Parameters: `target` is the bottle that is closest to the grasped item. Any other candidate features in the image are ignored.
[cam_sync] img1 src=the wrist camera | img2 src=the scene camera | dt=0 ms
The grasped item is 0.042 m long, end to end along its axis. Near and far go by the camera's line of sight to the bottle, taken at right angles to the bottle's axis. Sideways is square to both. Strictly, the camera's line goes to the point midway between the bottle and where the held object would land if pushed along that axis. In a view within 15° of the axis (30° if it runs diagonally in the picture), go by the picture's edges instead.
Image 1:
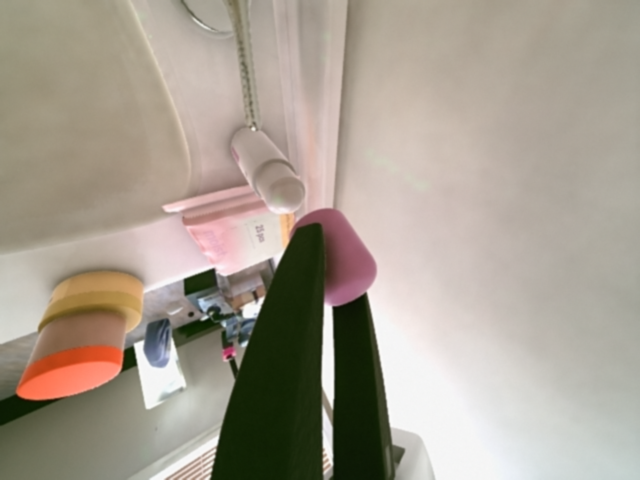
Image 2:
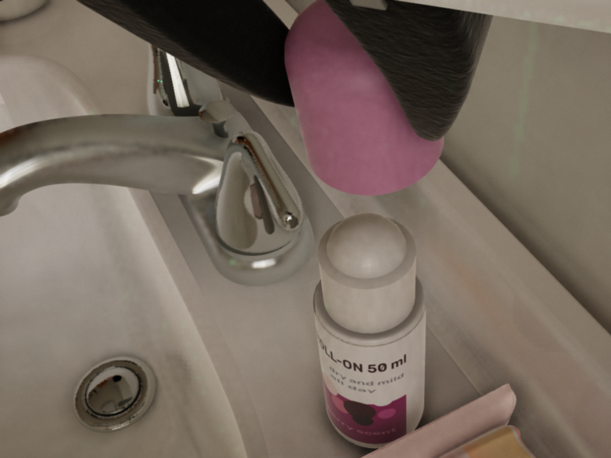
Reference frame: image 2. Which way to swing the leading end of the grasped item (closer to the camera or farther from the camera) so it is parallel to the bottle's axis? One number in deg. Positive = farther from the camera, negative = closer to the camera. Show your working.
If it were straight, the grasped item would be seen about 48° from end-on
It's seen about 44° from end-on
Its back end leans 48 - 44 = 4° closer to the camera, so its leading end points farther from the camera
So: -4

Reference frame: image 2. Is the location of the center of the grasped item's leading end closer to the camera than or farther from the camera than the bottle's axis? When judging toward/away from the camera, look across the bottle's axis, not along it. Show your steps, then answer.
Image 2: leading end at (374, 143), bottle at (365, 225)
Image 1: leading end at (318, 232), bottle at (292, 205)
Let g be the gap along the axis, d the offset away from image 2's camera, and s the offset to the right in image 2
s ≈ 3.6 mm
In image 2 it looks 21.9 mm out along the axis: 0.67 g + 0.74 d - 0.01 s = 21.9
In image 1 it looks 21.9 mm out along the axis: 0.65 g - 0.47 d + 0.6 s = 21.9
Solving: g = 31.3 mm, d = 1.3 mm
So: Farther

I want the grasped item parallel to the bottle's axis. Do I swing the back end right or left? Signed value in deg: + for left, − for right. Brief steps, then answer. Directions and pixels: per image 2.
Leading end at (374, 143)
30 mm back along its center line: (361, 56)
If it were straight, that would be at (370, 48)
The difference has a component of 10.1 px left
At about 4.22 px/mm, that's 10.1 / 4.22 = 2.4 mm
Its back end leans asin(2.4 / 30) = 5° that way, so its leading end points right
So: -5
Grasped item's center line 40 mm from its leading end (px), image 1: (349, 290)
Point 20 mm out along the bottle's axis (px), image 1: (304, 222)
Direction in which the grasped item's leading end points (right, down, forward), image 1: [-0.37, -0.70, 0.61]
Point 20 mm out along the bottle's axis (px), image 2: (362, 177)
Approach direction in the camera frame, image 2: [0.09, 0.67, 0.74]
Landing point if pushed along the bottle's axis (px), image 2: (377, 222)
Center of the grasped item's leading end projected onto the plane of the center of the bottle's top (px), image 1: (297, 204)

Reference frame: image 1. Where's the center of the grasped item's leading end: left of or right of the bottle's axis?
Right

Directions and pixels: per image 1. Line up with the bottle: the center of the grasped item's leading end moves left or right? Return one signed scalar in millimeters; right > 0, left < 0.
-3.1
